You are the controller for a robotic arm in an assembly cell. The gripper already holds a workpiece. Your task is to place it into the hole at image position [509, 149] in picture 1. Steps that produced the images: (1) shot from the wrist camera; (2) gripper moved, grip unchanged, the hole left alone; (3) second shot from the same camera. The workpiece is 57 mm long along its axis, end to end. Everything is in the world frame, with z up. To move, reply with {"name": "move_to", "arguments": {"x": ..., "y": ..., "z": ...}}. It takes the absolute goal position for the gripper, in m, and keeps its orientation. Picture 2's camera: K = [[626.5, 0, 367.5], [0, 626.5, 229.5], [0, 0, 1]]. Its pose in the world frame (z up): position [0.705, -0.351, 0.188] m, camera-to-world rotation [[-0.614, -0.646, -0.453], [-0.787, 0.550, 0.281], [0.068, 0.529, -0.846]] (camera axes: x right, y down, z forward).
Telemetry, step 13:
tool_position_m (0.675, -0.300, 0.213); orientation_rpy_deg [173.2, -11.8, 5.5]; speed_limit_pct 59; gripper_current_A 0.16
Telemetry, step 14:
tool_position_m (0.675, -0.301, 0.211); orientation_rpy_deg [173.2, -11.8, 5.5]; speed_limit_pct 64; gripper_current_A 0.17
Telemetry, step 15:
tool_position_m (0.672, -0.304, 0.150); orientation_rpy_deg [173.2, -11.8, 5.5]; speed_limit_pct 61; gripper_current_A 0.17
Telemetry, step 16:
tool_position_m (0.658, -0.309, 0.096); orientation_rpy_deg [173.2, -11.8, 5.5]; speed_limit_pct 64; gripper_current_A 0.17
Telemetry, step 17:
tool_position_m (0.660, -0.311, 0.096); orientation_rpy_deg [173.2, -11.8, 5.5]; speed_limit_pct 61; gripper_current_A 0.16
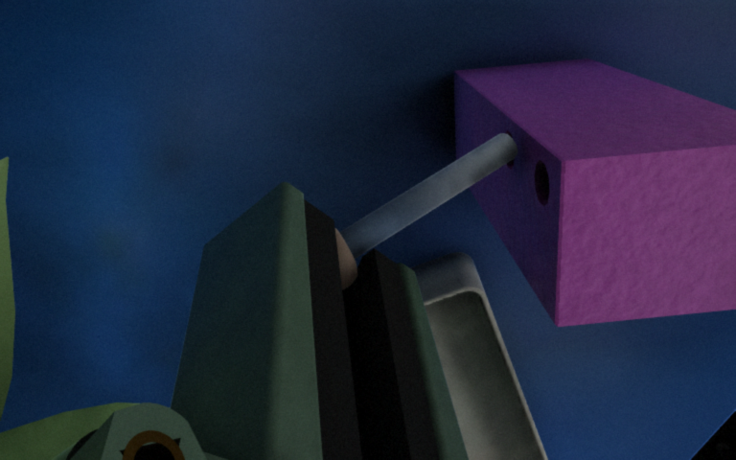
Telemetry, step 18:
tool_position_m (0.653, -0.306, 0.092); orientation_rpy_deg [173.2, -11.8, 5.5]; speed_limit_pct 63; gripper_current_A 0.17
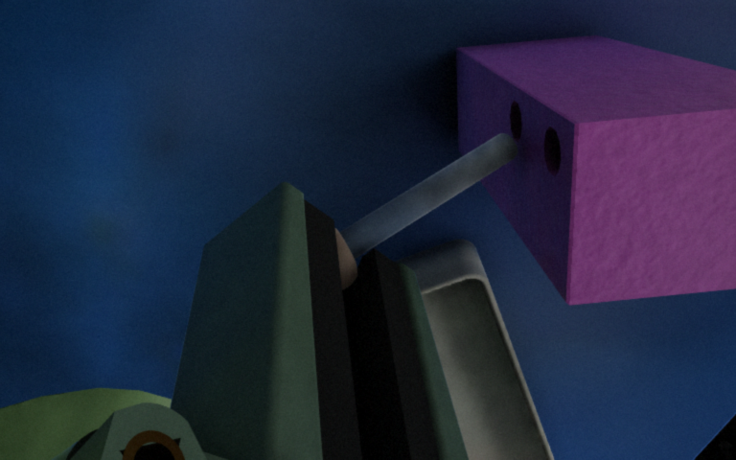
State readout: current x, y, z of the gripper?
(0.653, -0.306, 0.092)

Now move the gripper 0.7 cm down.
{"name": "move_to", "arguments": {"x": 0.653, "y": -0.306, "z": 0.085}}
